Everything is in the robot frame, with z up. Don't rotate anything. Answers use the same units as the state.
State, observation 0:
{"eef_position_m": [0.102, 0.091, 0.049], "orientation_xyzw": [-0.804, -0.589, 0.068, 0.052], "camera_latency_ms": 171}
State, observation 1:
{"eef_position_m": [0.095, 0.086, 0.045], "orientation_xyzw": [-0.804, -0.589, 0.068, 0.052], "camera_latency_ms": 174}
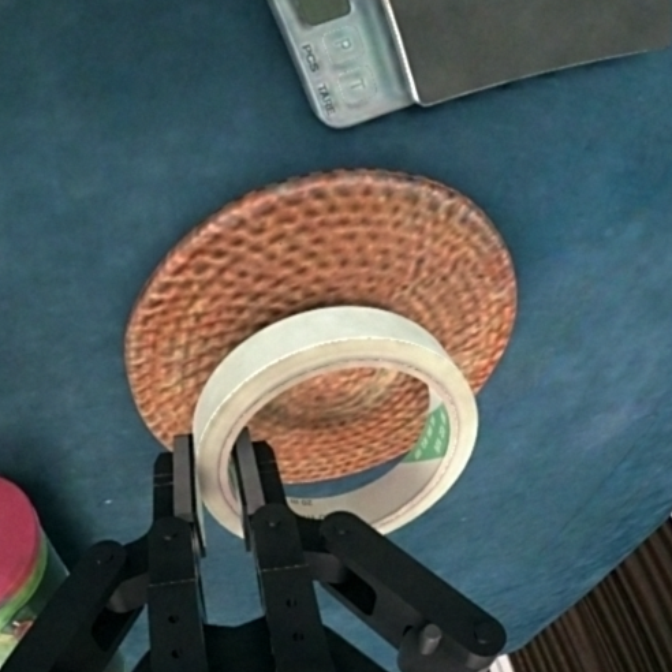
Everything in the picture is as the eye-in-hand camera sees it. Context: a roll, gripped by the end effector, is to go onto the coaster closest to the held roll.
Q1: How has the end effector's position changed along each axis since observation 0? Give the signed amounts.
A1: [-0.007, -0.005, -0.004]

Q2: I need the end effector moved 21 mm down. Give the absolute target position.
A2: [0.095, 0.086, 0.024]

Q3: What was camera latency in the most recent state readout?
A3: 174 ms
